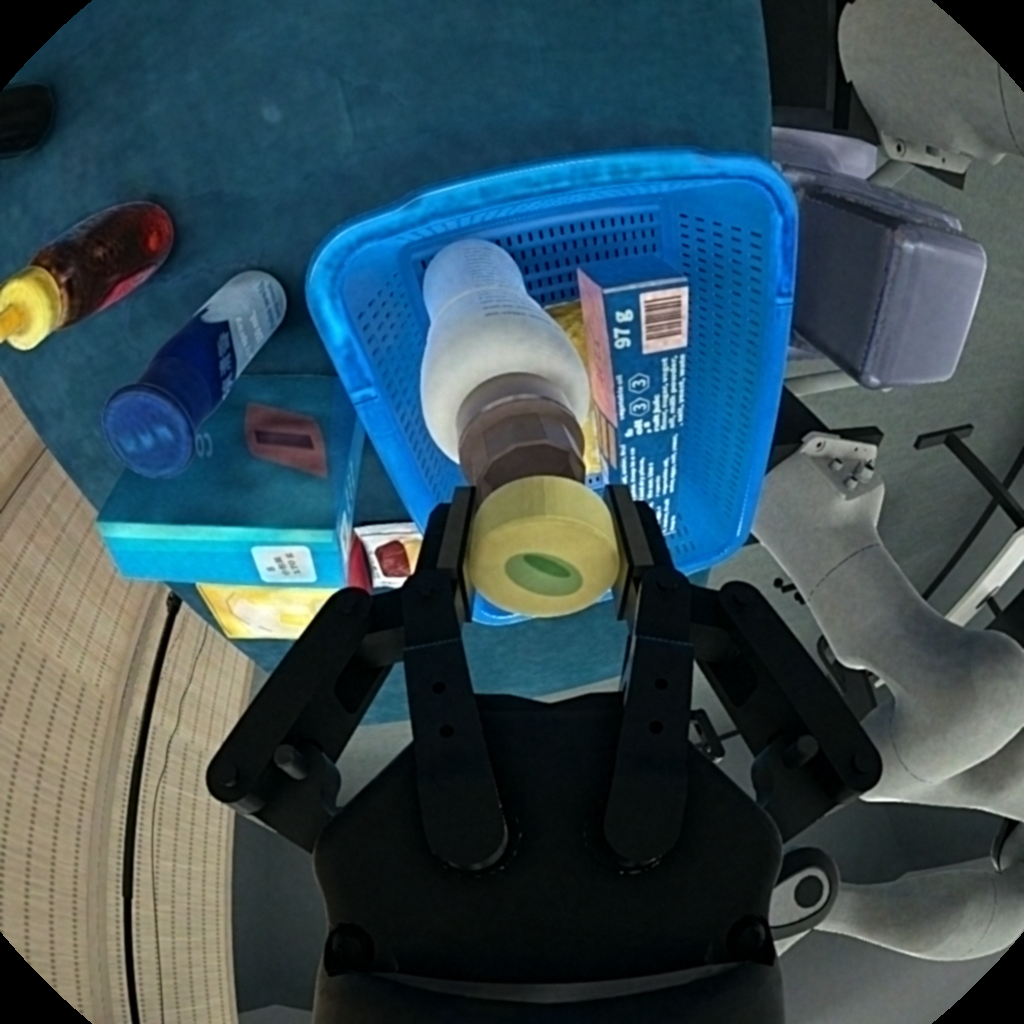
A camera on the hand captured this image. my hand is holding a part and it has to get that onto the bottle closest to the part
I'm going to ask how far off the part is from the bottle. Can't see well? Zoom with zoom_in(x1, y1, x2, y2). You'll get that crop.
zoom_in(430, 420, 660, 650)
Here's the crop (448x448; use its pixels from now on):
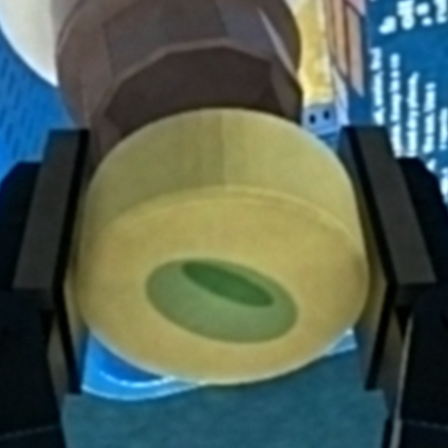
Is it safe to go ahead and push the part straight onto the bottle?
Not yet. Swing the part's tail end 9 degrees right and 5 degrees away from the camera, pivoting on its leading end. Move the part 5.7 mm towards the camera. Then push it straight on.
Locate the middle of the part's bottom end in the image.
(219, 211)
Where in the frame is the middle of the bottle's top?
(199, 128)
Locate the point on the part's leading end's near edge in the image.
(191, 106)
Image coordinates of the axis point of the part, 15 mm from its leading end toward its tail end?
(222, 286)
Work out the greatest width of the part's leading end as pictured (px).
267 px
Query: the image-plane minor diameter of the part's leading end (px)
194 px
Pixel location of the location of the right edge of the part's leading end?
(352, 188)
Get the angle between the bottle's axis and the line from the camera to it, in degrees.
43 degrees
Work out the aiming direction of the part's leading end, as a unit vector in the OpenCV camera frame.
[0.02, -0.67, 0.75]
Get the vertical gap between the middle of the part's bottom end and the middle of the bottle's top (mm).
12.6 mm
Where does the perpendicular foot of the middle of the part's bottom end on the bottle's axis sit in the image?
(215, 185)
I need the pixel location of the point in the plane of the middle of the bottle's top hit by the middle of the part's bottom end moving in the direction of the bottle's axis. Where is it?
(203, 154)
